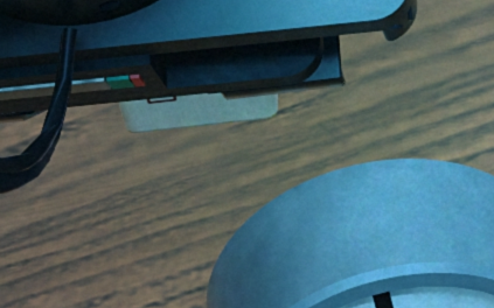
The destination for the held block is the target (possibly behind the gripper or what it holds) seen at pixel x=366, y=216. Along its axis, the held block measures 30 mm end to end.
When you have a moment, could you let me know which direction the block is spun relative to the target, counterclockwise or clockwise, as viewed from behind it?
Clockwise

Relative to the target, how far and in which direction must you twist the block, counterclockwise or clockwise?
Twist it 8.8° counterclockwise.

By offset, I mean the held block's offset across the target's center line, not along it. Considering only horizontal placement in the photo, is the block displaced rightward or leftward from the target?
It's displaced leftward.

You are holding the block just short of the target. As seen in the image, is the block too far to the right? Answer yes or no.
No

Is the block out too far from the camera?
Yes

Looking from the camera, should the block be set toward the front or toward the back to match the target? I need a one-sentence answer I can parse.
It should be set toward the front.
